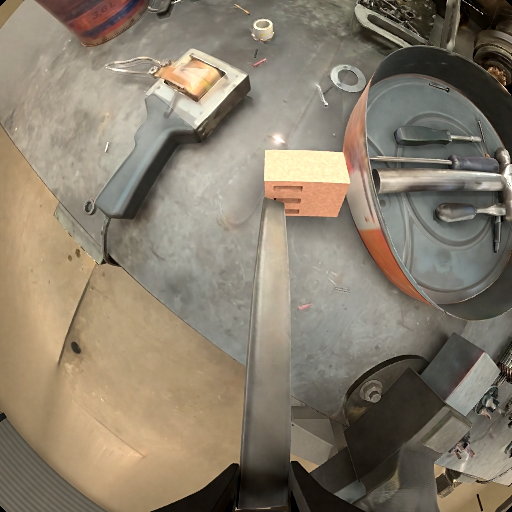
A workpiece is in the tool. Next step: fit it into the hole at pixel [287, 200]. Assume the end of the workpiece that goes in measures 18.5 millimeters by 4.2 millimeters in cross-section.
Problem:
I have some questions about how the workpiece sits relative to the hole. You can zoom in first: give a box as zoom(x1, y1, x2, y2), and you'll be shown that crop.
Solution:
zoom(220, 150, 340, 270)
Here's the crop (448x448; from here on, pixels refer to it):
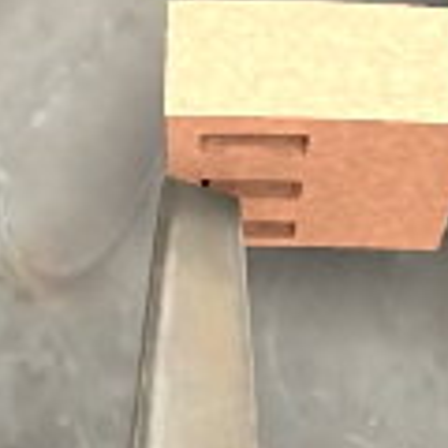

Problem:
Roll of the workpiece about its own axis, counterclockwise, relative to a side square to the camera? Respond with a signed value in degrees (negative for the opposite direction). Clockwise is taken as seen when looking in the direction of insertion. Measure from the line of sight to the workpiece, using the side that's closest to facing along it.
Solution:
-20.1

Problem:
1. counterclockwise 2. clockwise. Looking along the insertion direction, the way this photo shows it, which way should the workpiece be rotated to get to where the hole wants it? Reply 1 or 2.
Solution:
1

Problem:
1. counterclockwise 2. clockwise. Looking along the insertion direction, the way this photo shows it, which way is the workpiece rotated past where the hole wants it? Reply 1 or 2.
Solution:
2

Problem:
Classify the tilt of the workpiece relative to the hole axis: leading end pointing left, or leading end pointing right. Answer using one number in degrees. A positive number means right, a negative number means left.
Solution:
-0.2

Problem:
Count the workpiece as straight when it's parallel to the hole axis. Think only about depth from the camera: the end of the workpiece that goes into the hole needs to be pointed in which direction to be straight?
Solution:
Toward the camera

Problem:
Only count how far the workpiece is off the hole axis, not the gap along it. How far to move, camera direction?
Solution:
2 mm away from the camera.

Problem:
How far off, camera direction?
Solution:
2 mm too close to the camera.
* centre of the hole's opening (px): (251, 189)
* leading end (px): (200, 193)
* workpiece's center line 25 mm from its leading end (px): (198, 276)
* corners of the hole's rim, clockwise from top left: (200, 179), (302, 181), (300, 200), (201, 198)
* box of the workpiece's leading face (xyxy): [159, 174, 241, 211]
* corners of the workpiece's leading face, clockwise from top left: (165, 174), (241, 198), (234, 211), (159, 188)
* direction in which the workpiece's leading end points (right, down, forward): [0.06, -0.78, 0.62]
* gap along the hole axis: 3 mm
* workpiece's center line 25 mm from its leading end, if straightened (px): (199, 297)
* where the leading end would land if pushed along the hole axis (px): (200, 183)
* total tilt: 15.4 degrees
